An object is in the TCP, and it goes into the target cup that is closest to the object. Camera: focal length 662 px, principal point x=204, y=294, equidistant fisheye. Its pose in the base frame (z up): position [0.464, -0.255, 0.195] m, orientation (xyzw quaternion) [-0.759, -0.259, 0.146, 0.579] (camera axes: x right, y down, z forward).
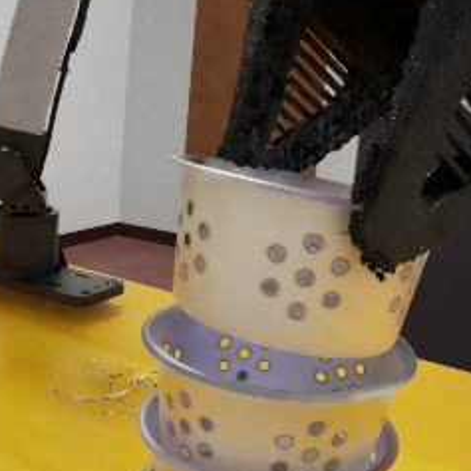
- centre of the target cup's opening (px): x=281, y=336
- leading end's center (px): x=283, y=318
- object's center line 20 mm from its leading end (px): x=300, y=244
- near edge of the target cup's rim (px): x=274, y=388
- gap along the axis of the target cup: 5.5 mm
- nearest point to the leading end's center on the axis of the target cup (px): x=283, y=317
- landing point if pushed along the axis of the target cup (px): x=281, y=337
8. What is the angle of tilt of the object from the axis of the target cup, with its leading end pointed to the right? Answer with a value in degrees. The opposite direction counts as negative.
-6
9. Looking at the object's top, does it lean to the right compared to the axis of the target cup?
yes
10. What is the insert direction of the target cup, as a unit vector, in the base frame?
[0.00, 0.00, -1.00]
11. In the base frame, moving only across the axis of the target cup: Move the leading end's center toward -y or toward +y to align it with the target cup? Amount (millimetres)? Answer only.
+y, 0.9 mm
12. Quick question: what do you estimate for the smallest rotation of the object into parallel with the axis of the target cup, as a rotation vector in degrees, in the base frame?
[5, -4, 0]
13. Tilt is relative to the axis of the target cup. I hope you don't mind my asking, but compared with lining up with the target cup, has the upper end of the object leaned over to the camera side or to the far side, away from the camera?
Far side
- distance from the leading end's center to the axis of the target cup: 1.0 mm
